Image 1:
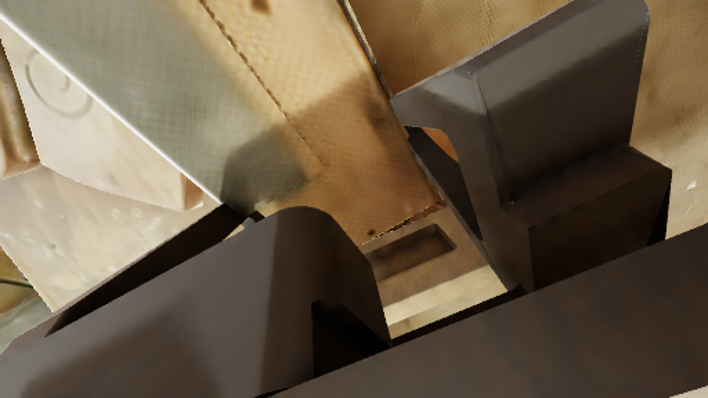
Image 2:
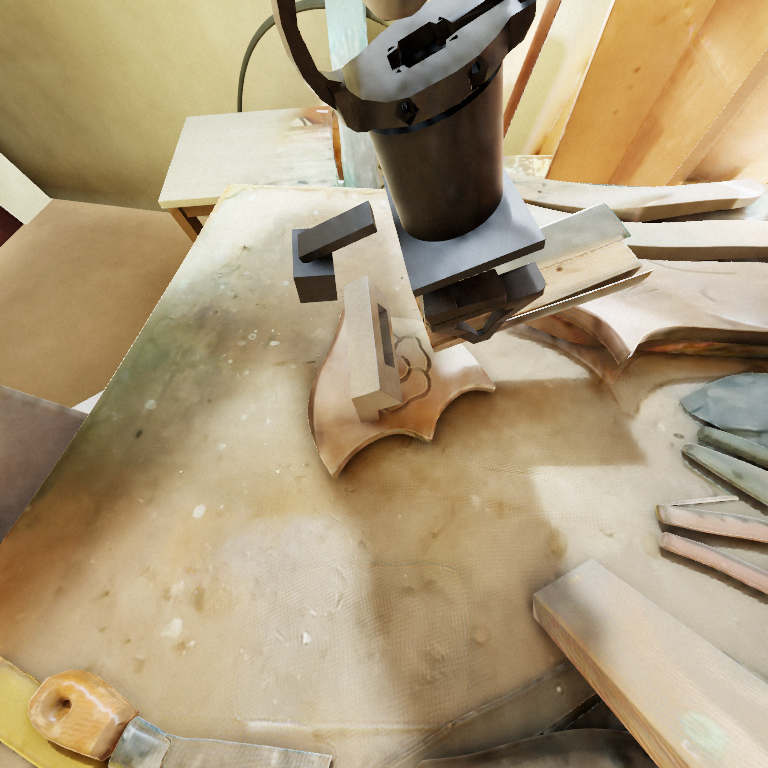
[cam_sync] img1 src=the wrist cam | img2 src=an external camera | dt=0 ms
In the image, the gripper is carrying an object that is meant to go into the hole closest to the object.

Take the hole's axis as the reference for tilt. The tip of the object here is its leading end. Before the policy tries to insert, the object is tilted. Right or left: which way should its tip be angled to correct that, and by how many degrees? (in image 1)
Left, 9 degrees
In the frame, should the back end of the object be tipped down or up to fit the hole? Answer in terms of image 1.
down
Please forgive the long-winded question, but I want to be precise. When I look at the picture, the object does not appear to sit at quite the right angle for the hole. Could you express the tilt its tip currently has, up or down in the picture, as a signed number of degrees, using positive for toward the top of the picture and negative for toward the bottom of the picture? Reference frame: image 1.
-8°
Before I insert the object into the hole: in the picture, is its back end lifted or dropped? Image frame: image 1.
Lifted
